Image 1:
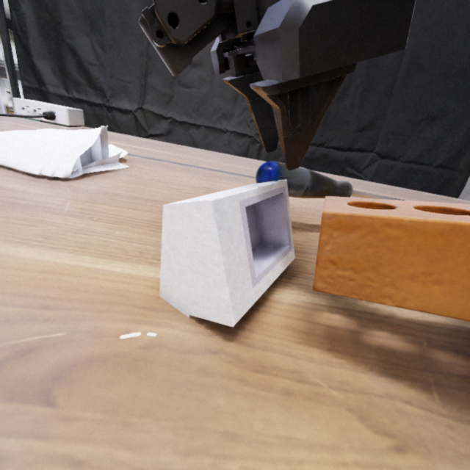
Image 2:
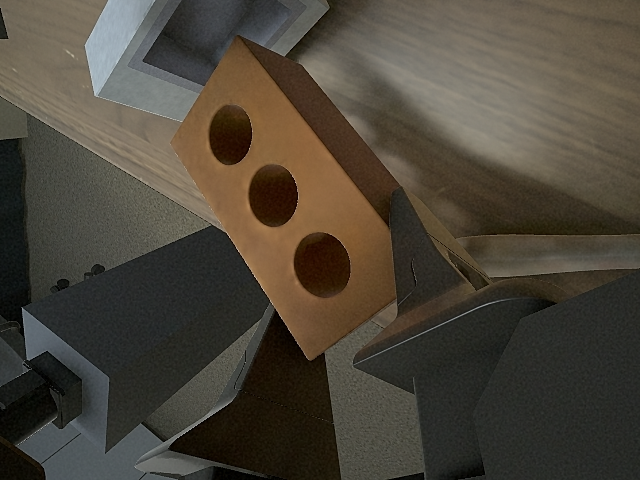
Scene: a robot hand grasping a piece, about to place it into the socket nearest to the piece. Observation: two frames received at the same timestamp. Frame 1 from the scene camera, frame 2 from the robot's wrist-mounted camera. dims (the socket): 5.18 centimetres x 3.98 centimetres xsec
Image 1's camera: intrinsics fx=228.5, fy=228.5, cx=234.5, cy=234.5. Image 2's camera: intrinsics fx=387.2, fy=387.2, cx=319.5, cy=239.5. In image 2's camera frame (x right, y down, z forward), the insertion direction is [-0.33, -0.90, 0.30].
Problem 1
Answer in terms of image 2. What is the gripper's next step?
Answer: Swing the piece's rear end 15 degrees to the left, pivoting on its leading end. Shift the piece 0.0014 m to the right and 0.0048 m toward the viewer. Then guide it straight in.

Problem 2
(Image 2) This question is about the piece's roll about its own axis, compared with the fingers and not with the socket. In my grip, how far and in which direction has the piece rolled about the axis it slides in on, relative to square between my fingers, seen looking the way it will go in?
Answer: 5° clockwise

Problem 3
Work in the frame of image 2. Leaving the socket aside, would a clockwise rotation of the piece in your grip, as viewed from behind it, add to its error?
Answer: Yes
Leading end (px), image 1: (319, 237)
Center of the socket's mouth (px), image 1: (271, 230)
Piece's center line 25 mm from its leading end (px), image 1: (372, 243)
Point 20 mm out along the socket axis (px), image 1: (303, 230)
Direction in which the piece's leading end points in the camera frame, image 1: [-0.93, -0.12, 0.35]
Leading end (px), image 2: (236, 102)
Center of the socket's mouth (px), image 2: (218, 36)
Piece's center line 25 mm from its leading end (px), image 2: (270, 148)
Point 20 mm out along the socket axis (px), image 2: (230, 73)
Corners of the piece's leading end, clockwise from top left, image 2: (236, 32), (301, 64), (237, 151), (168, 143)
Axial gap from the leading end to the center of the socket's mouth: 0.0300 m
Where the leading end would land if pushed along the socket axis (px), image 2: (217, 46)
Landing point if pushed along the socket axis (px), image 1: (268, 236)

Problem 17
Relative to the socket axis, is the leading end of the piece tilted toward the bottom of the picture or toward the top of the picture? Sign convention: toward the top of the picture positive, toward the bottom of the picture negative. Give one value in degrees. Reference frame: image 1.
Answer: 7

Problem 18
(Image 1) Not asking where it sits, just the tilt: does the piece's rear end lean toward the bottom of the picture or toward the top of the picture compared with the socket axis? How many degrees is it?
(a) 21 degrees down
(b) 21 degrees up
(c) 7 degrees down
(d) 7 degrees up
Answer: c
